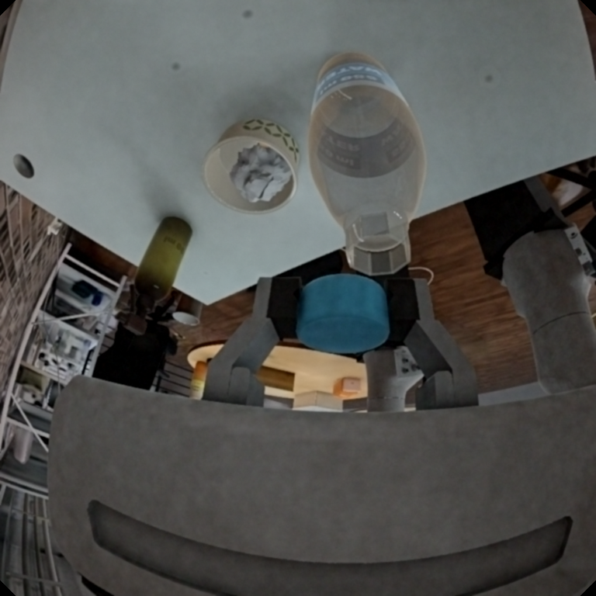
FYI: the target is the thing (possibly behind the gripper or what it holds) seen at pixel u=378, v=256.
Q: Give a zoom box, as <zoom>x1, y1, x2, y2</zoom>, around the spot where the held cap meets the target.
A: <zoom>210, 130, 450, 370</zoom>
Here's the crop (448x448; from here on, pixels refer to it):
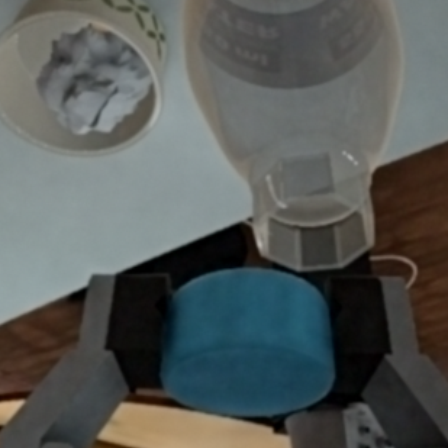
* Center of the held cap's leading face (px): [247, 314]
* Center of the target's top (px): [314, 235]
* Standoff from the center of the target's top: 16.4 mm
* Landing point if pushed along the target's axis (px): [248, 245]
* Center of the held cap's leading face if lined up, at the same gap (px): [319, 306]
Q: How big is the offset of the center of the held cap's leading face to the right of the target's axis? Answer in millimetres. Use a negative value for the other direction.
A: -13.6
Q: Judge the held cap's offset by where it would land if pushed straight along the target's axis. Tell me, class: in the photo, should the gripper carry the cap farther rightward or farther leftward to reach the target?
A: It should carry it farther rightward.
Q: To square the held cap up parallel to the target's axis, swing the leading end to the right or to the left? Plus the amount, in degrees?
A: Right, 2°
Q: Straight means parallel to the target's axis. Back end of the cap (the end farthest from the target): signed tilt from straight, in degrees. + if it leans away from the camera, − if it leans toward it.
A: -2°
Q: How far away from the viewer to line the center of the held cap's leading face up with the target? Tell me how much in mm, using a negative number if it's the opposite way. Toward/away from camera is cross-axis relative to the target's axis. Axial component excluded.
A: -2.8
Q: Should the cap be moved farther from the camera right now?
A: No
